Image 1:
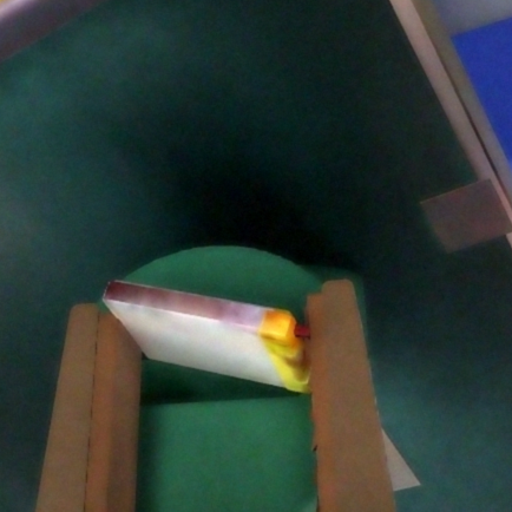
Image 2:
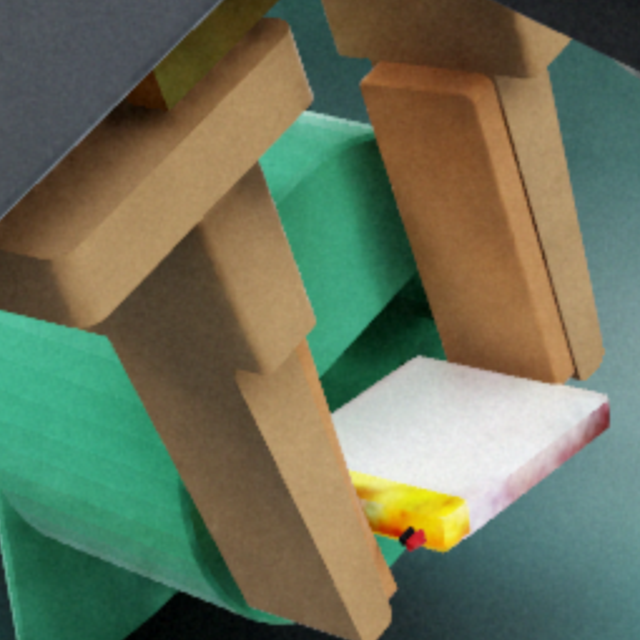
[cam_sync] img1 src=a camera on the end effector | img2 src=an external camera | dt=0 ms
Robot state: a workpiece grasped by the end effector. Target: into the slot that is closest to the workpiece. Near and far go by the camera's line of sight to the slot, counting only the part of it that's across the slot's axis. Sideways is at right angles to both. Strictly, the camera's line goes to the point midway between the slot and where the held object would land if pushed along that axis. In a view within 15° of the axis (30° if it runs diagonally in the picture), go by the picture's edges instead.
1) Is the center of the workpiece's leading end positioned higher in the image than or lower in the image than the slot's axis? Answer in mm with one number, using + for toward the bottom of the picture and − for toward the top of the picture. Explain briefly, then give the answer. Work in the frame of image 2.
Leading end at x=332, y=423, slot at x=348, y=384
Gap along the axis ≈ 0.5 mm
Pushed straight in, it lands at x=328, y=422
Its miss has a component of 42.6 px toward the bottom of the picture
Scale that way ≈ 10.5 px/mm
Offset = 42.6 / 10.5 = 4.1 mm
=> 4.1
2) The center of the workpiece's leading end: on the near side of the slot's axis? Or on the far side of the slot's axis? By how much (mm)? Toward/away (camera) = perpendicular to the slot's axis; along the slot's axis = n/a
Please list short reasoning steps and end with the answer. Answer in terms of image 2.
Image 2: leading end at x=332, y=423, slot at x=348, y=384
Image 1: leading end at x=229, y=366, slot at x=204, y=378
Let g be the gap along the axis, d the offset away from image 2's camera, and s the offset downward in image 2
s ≈ 4.1 mm
In image 2 it looks -0.3 mm out along the axis: 0.84 g + 0.55 d - 0.01 s = -0.3
In image 1 it looks -0.1 mm out along the axis: 0.46 g + 0.87 d + 0.2 s = -0.1
Solving: g = 0.6 mm, d = -1.4 mm
=> 1.4 mm to the near side
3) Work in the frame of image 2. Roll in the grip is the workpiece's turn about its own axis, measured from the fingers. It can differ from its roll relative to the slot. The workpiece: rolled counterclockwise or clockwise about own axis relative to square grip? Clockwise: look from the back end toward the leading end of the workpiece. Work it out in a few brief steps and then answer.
Across its leading end, its midline runs from x=331, y=404 to x=333, y=442
Square in the fingers, that would run from x=327, y=408 to x=337, y=439
So it's rolled about 17° clockwise
=> clockwise
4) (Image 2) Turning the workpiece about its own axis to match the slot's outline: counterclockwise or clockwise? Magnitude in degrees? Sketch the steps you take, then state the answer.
Across its leading end, its midline runs from x=331, y=404 to x=333, y=442
Matched to the slot, that would run from x=327, y=408 to x=337, y=439
So it's rolled about 17° clockwise
=> 17 degrees counterclockwise
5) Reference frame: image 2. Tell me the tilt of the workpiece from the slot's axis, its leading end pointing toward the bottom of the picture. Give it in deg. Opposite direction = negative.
1
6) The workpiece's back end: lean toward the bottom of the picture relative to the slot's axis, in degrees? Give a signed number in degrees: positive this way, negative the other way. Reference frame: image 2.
-1
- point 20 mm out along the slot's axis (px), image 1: x=174, y=317
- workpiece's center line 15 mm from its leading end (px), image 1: x=207, y=320
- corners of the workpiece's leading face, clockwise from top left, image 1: x=153, y=338, x=320, y=371, x=313, y=397, x=145, y=361
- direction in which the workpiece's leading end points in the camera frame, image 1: [0.26, 0.59, 0.76]
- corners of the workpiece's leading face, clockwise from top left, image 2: x=241, y=465, x=414, y=348, x=416, y=385, x=244, y=504
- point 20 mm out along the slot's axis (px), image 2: x=527, y=440
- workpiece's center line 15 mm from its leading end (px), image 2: x=466, y=465
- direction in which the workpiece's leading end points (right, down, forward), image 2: [-0.70, -0.26, 0.67]
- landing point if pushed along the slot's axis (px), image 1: x=230, y=367
